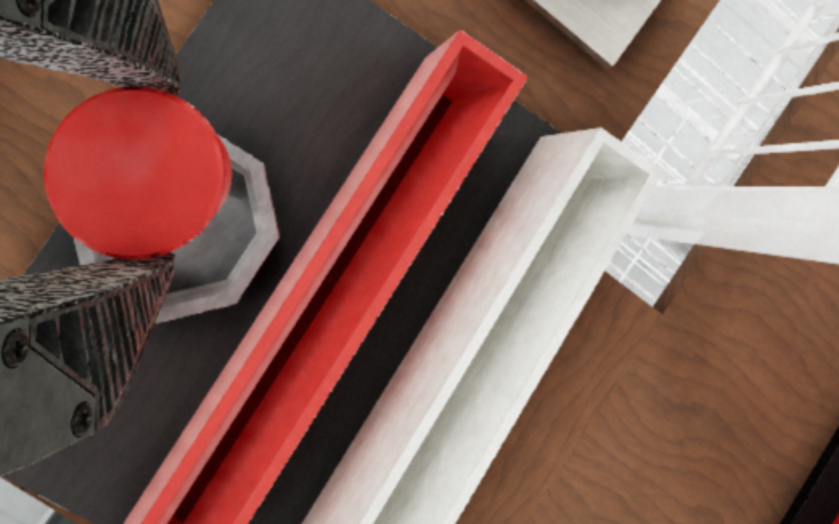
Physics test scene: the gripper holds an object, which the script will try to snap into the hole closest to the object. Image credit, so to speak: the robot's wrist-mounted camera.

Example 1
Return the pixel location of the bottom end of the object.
[171, 173]

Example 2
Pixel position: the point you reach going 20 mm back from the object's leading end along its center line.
[150, 173]

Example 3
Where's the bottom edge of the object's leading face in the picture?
[171, 233]

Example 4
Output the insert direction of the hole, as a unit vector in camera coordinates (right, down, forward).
[-0.22, 0.01, 0.97]

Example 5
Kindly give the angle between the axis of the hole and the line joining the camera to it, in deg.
7

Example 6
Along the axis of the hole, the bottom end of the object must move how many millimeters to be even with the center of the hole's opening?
Hard to tell when looking along the axis: probably 0 to 20 mm. A side view would settle it.

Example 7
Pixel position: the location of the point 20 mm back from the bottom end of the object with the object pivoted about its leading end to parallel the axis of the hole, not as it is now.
[160, 173]

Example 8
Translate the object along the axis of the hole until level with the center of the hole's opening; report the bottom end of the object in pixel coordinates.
[176, 173]

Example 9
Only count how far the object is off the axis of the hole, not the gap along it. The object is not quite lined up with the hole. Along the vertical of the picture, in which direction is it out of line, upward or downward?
Upward

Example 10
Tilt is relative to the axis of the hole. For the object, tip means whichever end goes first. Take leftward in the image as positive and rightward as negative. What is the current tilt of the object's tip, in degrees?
-7°

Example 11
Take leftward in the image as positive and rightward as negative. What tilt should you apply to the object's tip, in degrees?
7°

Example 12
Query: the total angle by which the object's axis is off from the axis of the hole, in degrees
7
